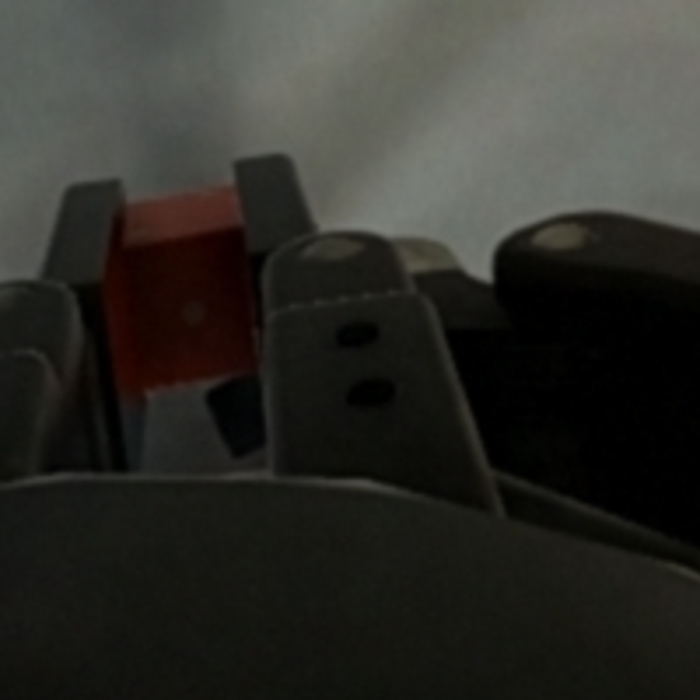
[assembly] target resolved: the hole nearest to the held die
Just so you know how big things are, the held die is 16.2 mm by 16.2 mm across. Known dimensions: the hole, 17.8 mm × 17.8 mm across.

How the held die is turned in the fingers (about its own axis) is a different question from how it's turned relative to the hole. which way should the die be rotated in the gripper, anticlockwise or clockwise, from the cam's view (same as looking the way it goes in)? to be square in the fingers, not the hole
clockwise

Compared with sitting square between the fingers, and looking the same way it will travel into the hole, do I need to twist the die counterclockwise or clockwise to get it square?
clockwise

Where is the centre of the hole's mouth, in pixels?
x=287, y=389

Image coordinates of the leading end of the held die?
x=198, y=355

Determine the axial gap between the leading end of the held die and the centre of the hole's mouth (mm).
9.3 mm

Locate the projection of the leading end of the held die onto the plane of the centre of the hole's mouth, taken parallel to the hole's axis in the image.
x=231, y=426

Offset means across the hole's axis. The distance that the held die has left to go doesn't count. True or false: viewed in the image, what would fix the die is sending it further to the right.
True

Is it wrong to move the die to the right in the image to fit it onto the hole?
No

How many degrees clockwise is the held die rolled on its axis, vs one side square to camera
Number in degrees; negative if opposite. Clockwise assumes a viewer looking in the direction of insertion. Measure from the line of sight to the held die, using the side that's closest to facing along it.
-1

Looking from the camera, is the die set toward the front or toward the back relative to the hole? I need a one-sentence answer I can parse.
It is set toward the front.

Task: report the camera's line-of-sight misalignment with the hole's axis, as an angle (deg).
63°

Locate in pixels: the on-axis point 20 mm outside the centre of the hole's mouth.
x=217, y=236

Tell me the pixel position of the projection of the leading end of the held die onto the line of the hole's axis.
x=255, y=319

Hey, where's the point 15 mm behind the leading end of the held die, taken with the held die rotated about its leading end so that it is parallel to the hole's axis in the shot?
x=143, y=237

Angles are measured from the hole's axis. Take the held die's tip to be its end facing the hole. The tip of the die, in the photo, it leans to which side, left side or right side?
left

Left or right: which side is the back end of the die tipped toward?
Right

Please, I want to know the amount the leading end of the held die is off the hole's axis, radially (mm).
7.5 mm

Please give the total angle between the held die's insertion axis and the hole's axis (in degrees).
15°
